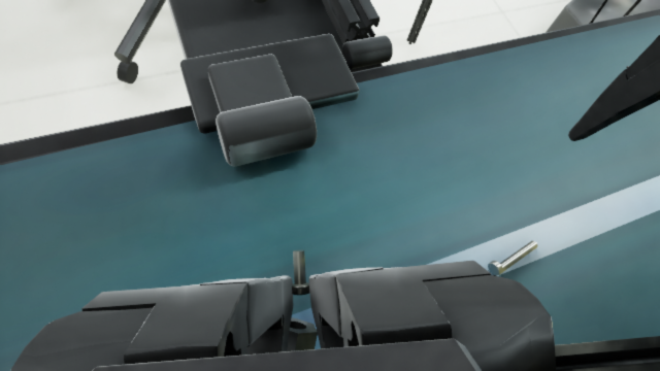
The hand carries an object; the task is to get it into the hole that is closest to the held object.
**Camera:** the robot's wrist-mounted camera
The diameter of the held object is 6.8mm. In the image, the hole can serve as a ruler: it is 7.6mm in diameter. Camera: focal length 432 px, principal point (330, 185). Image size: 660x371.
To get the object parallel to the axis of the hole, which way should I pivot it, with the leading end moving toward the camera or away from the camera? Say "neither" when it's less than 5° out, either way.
neither

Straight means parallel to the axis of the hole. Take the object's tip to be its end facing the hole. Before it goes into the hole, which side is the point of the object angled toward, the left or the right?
It's angled toward the right.

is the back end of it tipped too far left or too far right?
left
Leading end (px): (301, 293)
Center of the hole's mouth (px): (295, 325)
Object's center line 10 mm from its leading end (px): (299, 263)
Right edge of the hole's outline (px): (306, 327)
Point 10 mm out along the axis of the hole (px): (301, 295)
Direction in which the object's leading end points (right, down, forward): [0.05, 1.00, 0.00]
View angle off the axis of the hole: 73°
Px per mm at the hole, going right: 3.0
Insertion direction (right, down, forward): [-0.19, 0.98, -0.02]
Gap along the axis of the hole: 11 mm
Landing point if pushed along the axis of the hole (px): (294, 324)
